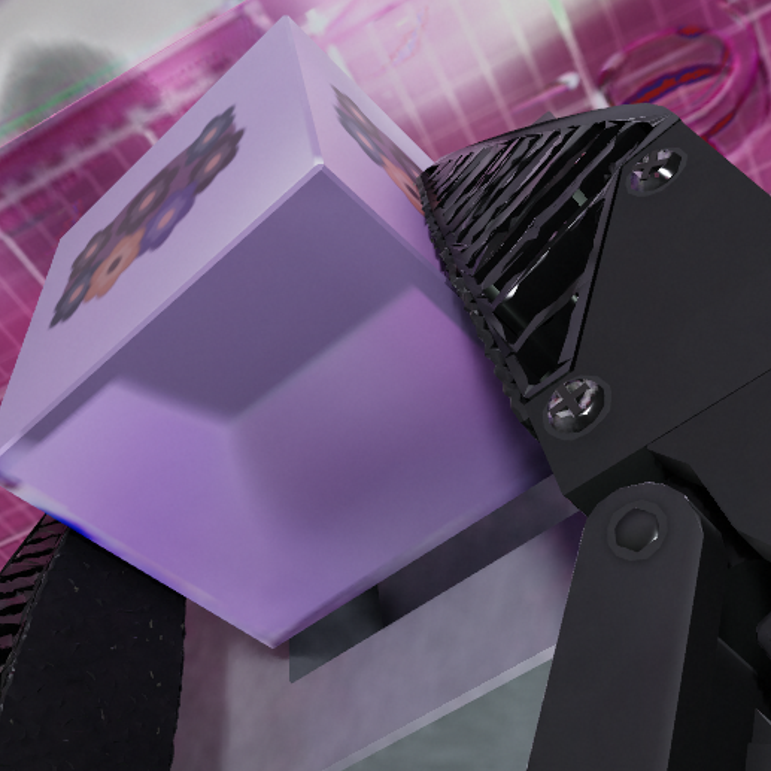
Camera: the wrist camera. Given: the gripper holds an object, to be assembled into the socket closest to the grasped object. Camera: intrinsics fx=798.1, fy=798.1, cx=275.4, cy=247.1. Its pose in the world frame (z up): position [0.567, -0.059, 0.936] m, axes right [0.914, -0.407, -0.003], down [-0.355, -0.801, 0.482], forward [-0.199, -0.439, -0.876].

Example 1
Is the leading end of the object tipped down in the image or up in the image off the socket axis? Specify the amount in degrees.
1° up

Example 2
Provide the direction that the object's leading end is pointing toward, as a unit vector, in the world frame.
[0.35, -0.93, -0.06]

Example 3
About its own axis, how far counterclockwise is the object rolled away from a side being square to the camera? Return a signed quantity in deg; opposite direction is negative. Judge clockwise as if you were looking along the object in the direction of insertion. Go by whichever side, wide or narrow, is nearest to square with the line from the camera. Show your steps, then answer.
Across its leading end, its midline runs from (268, 503) to (540, 305)
Square to the camera, that would run from (284, 555) to (501, 272)
So it's rolled about 25° clockwise
=> -25

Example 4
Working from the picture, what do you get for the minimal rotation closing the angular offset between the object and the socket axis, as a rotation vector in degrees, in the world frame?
[-3, -1, 0]

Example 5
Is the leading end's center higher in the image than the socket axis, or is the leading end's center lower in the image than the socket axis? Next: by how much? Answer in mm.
0.7 mm lower

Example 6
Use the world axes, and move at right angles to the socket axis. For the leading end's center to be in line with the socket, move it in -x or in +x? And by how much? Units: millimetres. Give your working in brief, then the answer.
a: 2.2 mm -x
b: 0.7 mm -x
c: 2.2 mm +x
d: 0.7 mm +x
Move down in the image ≈ -0.7 mm, along [-0.85, -0.32, 0.42]
Move away from the camera ≈ -0.3 mm, along [-0.39, -0.15, -0.91]
x: -0.7 × -0.85 + -0.3 × -0.39 = 0.7 mm
=> d

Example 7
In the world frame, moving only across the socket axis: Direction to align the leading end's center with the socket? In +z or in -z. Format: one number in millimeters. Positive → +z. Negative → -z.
0.0

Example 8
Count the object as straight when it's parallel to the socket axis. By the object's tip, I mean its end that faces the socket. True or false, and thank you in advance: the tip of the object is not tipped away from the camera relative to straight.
False

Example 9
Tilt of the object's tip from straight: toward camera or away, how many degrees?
Away, 3°

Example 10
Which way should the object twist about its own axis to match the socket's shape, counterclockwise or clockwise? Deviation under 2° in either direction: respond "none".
none

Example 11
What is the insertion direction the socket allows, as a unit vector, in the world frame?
[0.36, -0.93, 0.00]
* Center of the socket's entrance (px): (422, 430)
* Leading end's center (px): (394, 411)
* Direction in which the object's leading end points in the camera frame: [0.70, 0.59, 0.40]
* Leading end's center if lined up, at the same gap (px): (397, 409)
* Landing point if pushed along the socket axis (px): (419, 432)
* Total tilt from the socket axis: 4°
